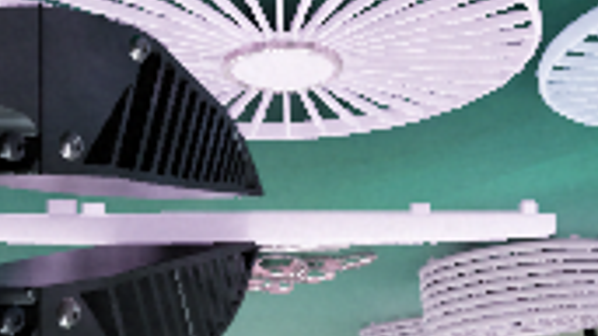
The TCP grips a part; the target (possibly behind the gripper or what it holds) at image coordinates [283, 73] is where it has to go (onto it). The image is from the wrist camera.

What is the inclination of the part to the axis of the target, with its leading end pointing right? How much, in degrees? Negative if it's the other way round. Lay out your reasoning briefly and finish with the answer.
Leading end at (288, 202)
10 mm back along its center line: (288, 240)
If it were straight, that would be at (291, 239)
The difference has a component of 2.7 px left
At about 3.96 px/mm, that's 2.7 / 3.96 = 0.7 mm
Its rear end leans asin(0.7 / 10) = 4° that way, so its leading end points right
So: 4

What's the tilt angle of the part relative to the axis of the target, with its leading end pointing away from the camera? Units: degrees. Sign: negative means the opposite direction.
-14

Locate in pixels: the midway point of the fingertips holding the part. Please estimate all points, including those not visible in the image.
(195, 218)

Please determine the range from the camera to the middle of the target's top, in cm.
26.3 cm

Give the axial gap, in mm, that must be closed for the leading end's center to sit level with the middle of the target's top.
34.8 mm

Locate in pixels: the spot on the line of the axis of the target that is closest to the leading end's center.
(291, 198)

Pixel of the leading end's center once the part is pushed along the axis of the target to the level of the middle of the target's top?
(280, 79)
